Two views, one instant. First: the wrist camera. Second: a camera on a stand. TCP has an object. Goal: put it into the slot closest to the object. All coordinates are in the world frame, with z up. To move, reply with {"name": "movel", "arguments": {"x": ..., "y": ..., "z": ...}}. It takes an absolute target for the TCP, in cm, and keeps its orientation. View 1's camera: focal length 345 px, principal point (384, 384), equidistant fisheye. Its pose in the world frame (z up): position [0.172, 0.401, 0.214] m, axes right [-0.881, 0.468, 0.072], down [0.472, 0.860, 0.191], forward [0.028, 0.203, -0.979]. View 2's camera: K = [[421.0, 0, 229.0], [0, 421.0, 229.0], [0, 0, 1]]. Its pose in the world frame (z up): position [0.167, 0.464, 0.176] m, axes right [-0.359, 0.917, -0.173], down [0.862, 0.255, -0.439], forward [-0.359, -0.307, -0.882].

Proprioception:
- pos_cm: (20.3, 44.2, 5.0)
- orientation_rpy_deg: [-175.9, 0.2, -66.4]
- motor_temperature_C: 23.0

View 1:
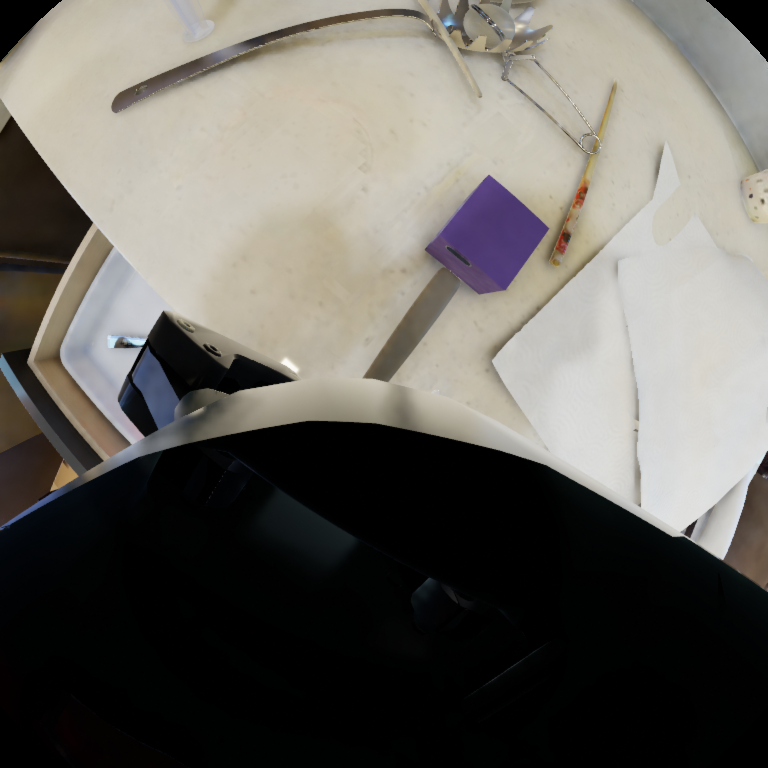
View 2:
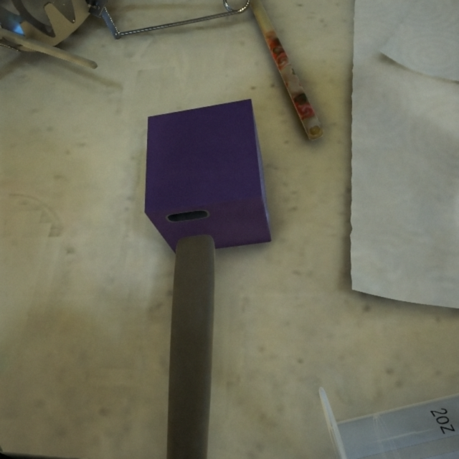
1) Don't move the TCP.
{"name": "movel", "arguments": {"x": 20.3, "y": 44.2, "z": 5.0}}
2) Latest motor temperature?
23.0 C
